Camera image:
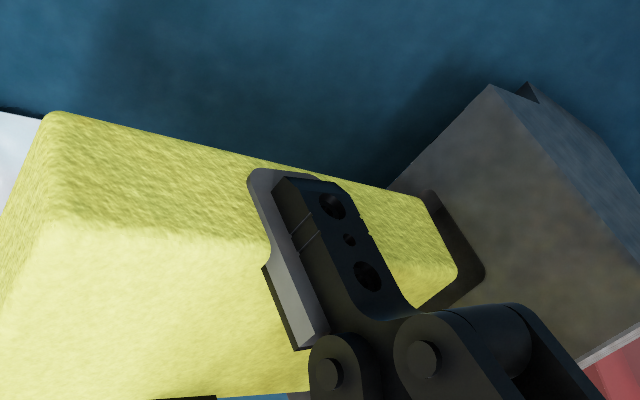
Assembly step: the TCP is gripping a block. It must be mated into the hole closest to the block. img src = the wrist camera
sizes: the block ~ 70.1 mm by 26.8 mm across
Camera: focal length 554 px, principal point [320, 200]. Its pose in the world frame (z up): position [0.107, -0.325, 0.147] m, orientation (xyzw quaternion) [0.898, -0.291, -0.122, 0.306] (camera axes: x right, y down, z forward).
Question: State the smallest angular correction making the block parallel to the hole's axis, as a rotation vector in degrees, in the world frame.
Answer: [7, 2, 0]
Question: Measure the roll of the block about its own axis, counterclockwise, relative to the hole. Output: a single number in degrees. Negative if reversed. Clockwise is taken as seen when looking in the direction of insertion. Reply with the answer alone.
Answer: -1
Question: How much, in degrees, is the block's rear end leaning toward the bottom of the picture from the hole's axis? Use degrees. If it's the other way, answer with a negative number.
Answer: -6
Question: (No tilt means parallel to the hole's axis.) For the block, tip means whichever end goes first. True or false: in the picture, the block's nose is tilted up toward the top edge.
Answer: False
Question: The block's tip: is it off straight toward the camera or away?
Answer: Toward, by 4°.
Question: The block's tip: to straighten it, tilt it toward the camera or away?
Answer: Away, by 4°.
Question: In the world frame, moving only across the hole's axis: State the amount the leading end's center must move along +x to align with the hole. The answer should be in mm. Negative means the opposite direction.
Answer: +0.6
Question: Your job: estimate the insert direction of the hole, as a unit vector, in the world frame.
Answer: [0.27, -0.80, -0.54]
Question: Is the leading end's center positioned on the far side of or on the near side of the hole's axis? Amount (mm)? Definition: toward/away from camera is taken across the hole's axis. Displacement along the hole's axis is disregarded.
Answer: 0.8 mm to the far side
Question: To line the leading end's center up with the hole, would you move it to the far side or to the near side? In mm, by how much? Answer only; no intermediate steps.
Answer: 0.8 mm to the near side
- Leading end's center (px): [362, 301]
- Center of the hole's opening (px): [373, 301]
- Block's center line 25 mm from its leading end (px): [296, 297]
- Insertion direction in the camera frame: [0.72, 0.06, 0.69]
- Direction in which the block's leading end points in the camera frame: [0.76, 0.16, 0.62]
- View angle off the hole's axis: 41°
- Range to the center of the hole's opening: 17.2 cm
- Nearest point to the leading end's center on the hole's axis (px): [364, 302]
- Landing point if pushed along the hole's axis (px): [371, 300]
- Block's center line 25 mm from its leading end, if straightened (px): [301, 307]
